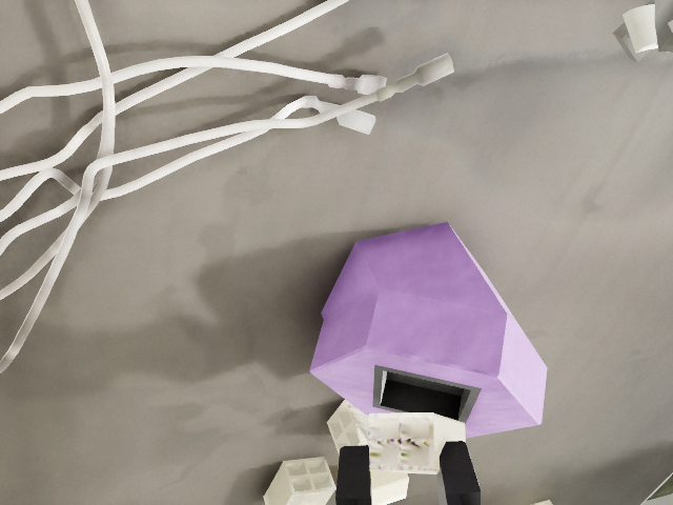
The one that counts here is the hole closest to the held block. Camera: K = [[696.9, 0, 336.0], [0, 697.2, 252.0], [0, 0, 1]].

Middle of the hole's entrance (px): (422, 398)
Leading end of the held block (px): (418, 418)
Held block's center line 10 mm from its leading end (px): (418, 457)
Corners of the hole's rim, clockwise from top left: (383, 370), (471, 390), (457, 423), (380, 405)
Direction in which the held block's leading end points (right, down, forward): [0.04, -0.95, 0.32]
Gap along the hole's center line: 5.6 mm
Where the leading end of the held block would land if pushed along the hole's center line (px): (422, 397)
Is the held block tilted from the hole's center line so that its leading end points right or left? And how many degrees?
11° left
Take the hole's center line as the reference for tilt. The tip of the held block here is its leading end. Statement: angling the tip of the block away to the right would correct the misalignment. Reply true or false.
true
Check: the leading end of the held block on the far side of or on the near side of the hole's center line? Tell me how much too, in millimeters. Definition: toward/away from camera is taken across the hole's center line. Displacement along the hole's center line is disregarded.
0.5 mm to the near side
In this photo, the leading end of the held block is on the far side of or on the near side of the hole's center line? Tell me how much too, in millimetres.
0.5 mm to the near side
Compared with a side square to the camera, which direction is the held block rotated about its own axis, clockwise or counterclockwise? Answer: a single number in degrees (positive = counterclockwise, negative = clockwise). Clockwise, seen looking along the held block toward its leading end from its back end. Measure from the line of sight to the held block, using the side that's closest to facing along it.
22
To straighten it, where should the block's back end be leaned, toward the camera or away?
It should be leaned toward the camera.
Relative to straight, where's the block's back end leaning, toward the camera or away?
It's leaning away from the camera.
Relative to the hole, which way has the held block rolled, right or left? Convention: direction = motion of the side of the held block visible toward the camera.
Left
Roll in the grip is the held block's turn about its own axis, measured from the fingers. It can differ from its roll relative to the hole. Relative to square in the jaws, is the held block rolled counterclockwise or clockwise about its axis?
Counterclockwise
